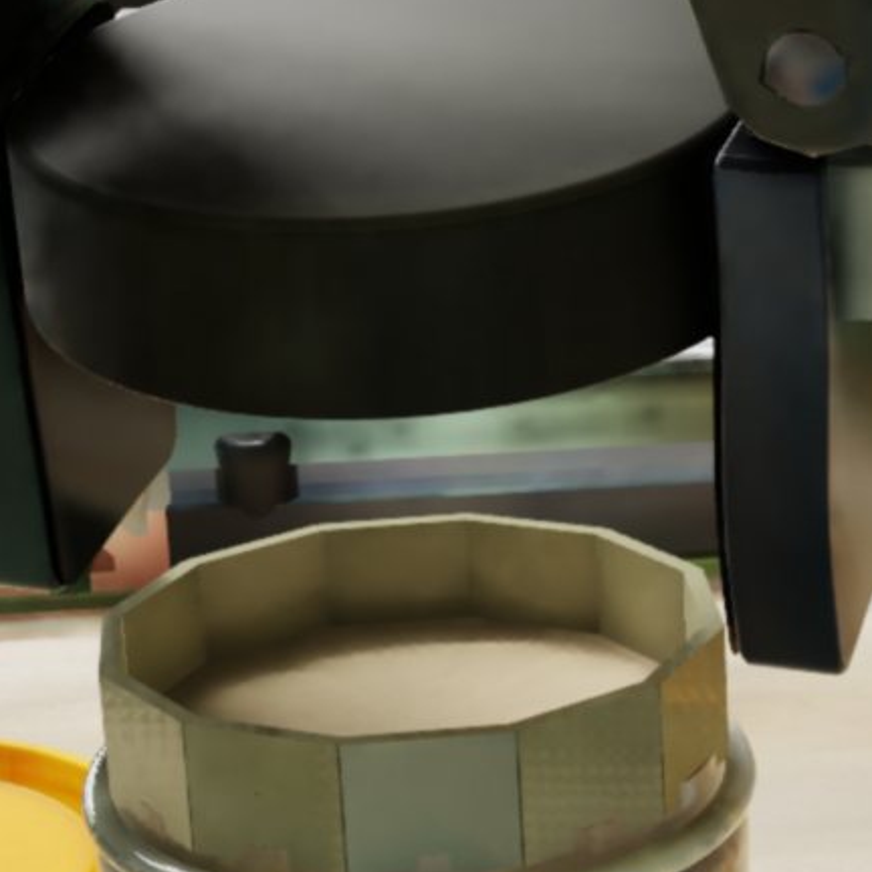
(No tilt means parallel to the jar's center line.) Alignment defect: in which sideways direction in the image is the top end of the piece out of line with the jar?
Left
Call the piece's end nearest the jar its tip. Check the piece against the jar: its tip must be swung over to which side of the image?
Left
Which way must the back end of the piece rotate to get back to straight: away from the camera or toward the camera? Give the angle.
Away from the camera, 8°
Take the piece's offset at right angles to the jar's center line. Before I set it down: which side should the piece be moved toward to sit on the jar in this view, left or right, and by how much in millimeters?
Left, 1.4 millimeters
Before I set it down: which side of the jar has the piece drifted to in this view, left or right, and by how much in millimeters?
Right, 1.4 millimeters
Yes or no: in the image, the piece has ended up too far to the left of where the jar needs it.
No
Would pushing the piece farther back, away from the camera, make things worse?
No
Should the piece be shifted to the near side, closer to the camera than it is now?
No
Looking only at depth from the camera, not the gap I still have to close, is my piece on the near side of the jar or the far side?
It's on the near side.
